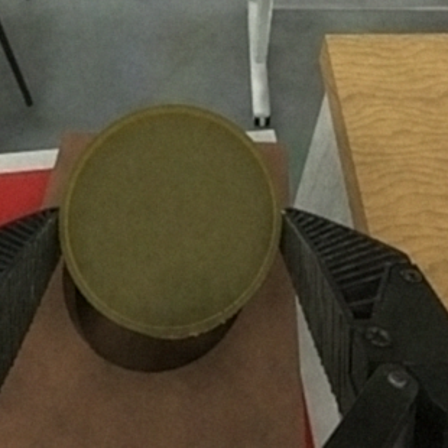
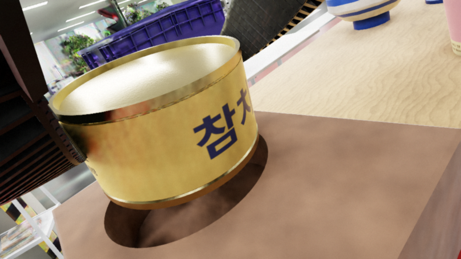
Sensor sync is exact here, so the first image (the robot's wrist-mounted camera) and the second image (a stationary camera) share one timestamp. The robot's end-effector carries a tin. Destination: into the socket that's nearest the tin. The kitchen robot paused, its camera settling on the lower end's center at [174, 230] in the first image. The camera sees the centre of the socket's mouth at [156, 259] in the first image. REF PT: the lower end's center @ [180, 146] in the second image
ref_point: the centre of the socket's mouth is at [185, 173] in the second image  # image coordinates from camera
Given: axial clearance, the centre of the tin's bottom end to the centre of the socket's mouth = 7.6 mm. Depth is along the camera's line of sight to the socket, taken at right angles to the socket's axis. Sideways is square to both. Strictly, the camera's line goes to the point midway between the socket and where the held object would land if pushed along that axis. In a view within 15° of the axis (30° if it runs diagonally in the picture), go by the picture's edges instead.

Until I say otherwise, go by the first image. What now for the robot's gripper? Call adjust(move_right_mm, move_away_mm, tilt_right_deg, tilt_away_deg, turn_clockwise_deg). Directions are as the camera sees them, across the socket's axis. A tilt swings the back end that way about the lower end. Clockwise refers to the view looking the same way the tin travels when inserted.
adjust(-9.7, -6.6, 1, 10, 0)
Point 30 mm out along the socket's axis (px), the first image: [148, 231]
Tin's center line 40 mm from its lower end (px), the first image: [170, 205]
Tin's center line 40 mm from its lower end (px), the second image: [147, 66]
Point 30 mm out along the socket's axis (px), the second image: [153, 115]
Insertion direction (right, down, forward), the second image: [0.36, 0.84, 0.41]
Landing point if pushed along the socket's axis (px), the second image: [187, 159]
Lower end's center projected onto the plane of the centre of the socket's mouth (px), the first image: [176, 237]

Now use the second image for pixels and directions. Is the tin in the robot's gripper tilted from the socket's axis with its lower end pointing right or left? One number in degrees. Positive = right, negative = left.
-5.1

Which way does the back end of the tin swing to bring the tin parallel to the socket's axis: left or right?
Left

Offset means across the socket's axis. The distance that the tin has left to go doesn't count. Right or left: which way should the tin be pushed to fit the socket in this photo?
It should be pushed to the left.
